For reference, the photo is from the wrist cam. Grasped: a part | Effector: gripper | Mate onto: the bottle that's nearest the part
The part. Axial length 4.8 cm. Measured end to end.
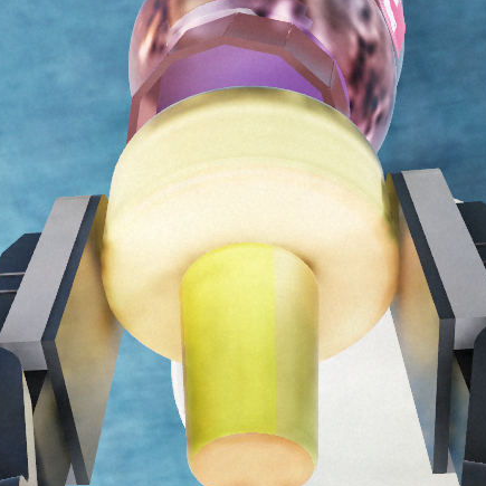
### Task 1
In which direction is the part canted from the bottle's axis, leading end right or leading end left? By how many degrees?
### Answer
left, 13°
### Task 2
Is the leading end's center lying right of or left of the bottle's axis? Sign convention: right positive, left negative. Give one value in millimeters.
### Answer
4.6
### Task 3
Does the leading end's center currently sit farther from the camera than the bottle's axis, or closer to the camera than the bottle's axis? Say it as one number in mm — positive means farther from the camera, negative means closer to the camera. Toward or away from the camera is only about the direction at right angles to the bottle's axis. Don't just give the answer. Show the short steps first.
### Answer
Leading end at x=246, y=196, bottle at x=232, y=146
Gap along the axis ≈ 8.3 mm
Pushed straight on, it lands at x=252, y=175
Its miss has a component of 20.1 px farther from the camera
Scale that way ≈ 5.81 px/mm
Offset = 20.1 / 5.81 = 3.5 mm
Answer: 3.5
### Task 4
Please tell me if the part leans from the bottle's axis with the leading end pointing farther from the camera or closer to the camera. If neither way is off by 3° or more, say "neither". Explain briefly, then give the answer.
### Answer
Leading end at x=246, y=196
30 mm back along its center line: x=249, y=347
If it were straight, that would be at x=213, y=296
The difference has a component of 41.5 px farther from the camera
At about 6.73 px/mm, that's 41.5 / 6.73 = 6.2 mm
Its tail end leans asin(6.2 / 30) = 12° that way, so its leading end points closer to the camera
Answer: closer
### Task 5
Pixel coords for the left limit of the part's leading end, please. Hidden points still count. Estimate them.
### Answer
x=114, y=168
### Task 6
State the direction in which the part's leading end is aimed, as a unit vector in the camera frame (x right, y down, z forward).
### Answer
[0.05, -0.68, 0.73]
